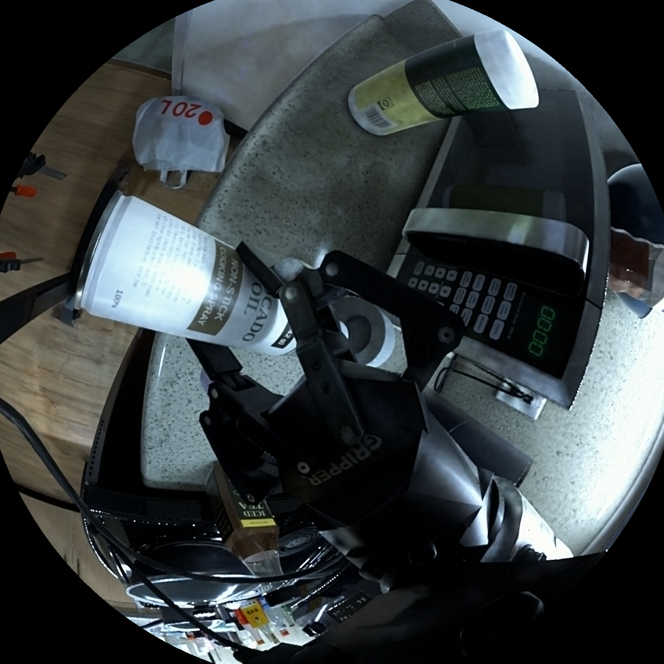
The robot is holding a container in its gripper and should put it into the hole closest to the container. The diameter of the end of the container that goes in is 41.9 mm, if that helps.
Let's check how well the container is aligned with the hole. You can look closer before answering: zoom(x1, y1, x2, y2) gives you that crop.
zoom(180, 230, 440, 490)
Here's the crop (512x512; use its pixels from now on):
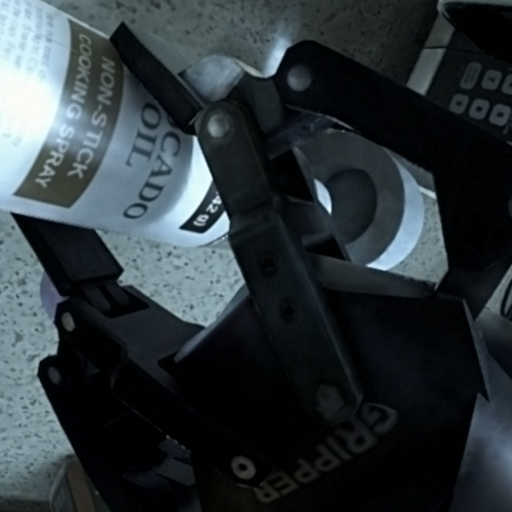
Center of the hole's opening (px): (333, 201)
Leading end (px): (303, 210)
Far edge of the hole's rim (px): (295, 189)
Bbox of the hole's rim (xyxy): [293, 158, 377, 246]
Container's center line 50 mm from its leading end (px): (237, 186)
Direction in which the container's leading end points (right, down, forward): [0.51, 0.20, 0.84]
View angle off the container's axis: 32.4 degrees
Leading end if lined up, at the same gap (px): (326, 199)
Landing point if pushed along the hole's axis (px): (310, 212)
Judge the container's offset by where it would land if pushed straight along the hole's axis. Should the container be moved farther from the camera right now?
No
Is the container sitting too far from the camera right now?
Yes
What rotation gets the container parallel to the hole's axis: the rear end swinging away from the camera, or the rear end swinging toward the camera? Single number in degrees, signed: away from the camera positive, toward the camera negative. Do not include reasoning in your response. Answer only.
-6.6
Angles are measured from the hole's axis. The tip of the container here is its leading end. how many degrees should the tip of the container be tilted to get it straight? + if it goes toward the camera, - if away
-6.6°
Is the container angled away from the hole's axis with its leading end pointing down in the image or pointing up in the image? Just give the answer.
Down
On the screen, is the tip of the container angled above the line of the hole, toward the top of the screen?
No
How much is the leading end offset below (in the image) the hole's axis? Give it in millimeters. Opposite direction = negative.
8.3
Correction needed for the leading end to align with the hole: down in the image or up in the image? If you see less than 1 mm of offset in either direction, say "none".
Up
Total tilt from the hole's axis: 6.8 degrees
